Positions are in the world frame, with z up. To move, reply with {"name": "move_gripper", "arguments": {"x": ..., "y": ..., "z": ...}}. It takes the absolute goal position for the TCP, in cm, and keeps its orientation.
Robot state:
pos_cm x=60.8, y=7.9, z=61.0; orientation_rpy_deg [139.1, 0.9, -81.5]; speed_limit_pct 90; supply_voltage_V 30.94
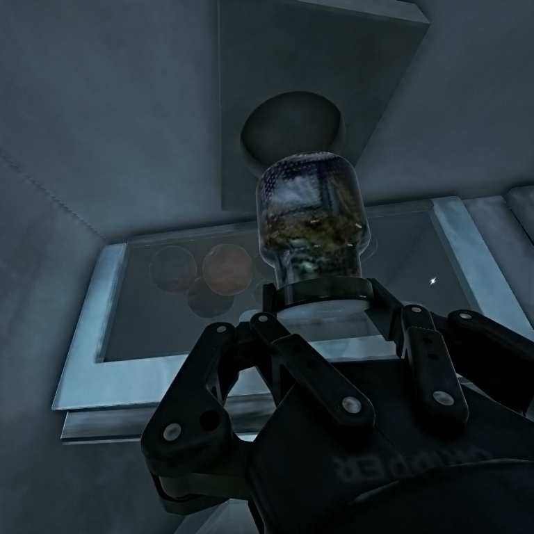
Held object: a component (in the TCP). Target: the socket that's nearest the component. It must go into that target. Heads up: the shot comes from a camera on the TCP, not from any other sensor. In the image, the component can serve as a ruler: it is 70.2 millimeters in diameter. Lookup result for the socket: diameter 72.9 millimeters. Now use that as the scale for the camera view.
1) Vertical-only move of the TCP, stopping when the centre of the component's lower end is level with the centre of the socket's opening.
{"name": "move_gripper", "arguments": {"x": 60.8, "y": 7.9, "z": 58.9}}
